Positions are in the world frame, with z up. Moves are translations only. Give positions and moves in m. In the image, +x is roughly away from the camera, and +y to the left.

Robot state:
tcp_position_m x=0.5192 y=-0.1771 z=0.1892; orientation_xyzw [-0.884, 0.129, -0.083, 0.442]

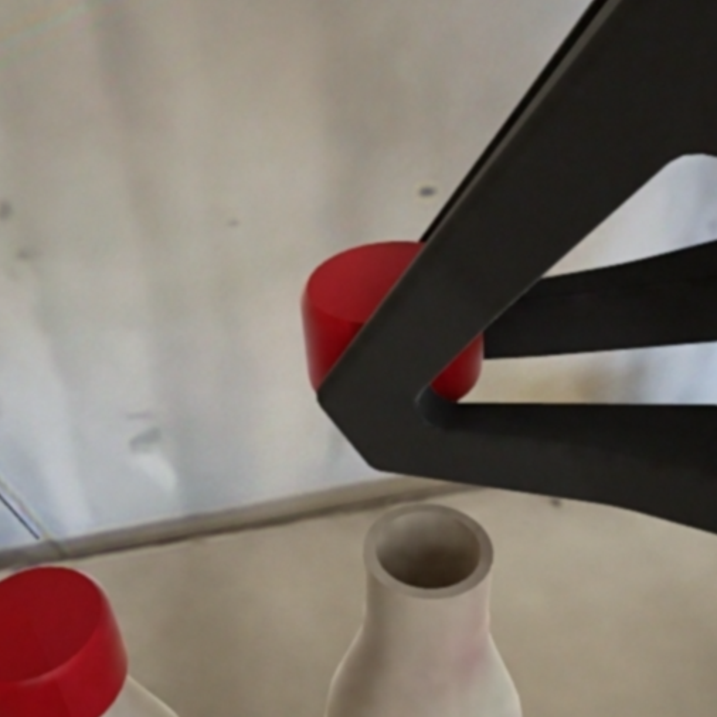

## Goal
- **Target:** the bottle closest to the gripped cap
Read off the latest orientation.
[-0.884, 0.129, -0.083, 0.442]

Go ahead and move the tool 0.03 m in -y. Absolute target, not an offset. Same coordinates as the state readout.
x=0.5192 y=-0.2071 z=0.1892
